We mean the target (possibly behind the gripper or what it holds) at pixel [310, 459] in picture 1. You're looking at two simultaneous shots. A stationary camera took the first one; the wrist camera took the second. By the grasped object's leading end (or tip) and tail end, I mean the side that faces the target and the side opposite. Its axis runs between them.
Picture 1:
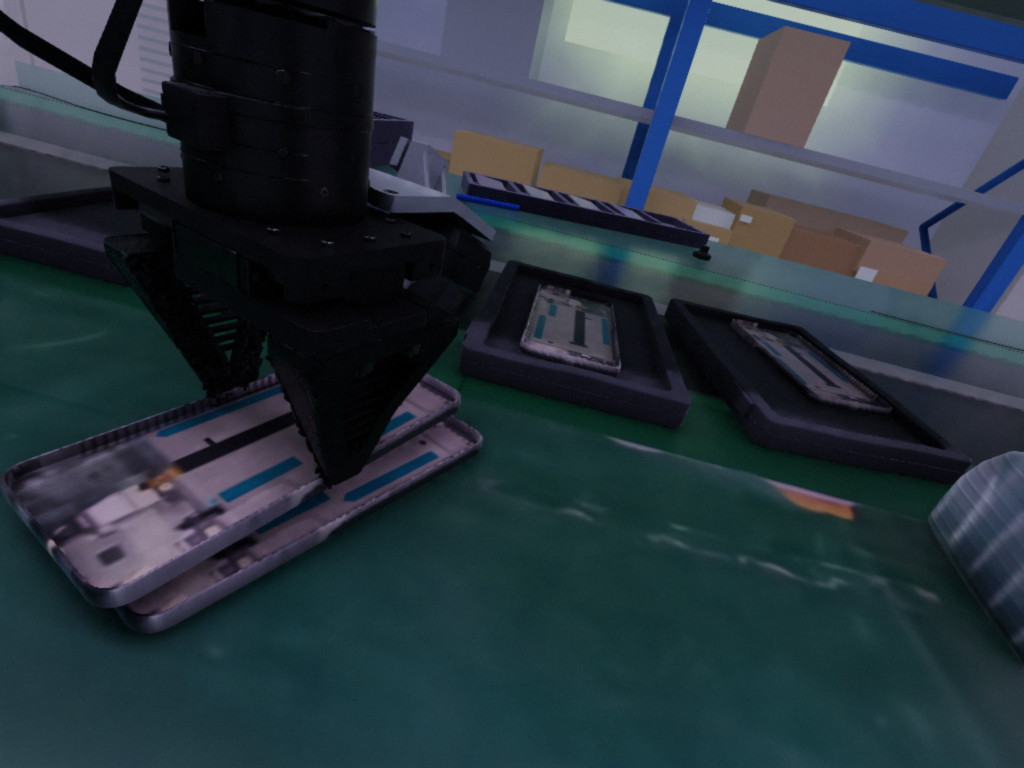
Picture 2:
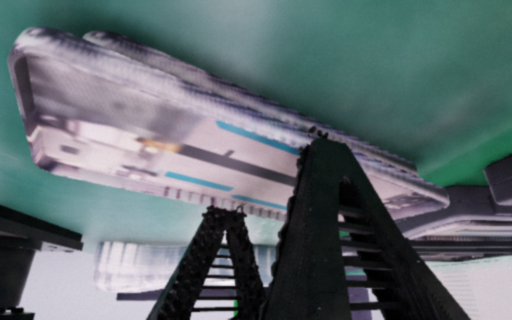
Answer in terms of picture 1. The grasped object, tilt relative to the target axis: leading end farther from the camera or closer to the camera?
Farther
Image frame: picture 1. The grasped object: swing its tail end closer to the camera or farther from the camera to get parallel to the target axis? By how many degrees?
2° farther
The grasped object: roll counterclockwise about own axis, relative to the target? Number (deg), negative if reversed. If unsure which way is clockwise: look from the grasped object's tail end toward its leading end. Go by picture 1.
3
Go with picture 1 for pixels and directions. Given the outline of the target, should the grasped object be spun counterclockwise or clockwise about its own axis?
Clockwise
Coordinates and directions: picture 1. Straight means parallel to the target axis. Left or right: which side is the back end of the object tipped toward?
Left
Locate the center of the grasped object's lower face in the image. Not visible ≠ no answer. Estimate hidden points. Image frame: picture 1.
[280, 440]
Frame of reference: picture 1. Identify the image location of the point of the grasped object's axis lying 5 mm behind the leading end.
[280, 431]
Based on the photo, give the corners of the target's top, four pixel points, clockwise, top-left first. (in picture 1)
[39, 491], [394, 376], [490, 438], [136, 631]
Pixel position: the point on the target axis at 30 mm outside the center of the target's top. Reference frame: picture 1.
[313, 403]
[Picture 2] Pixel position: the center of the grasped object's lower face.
[262, 172]
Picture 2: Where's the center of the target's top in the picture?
[263, 167]
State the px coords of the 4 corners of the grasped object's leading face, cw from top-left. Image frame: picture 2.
[15, 6], [453, 189], [333, 221], [42, 153]
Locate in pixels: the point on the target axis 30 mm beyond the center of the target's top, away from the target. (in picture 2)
[264, 228]
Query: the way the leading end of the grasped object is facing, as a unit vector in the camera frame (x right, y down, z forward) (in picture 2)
[0.04, -0.89, 0.45]
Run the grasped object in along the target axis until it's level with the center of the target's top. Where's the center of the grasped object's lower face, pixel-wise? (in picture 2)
[262, 156]
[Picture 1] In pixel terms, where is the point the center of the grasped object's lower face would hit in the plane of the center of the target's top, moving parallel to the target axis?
[280, 455]
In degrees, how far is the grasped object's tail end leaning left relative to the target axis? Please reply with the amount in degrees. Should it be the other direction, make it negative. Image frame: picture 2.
3
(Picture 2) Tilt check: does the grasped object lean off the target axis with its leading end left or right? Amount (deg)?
3° right
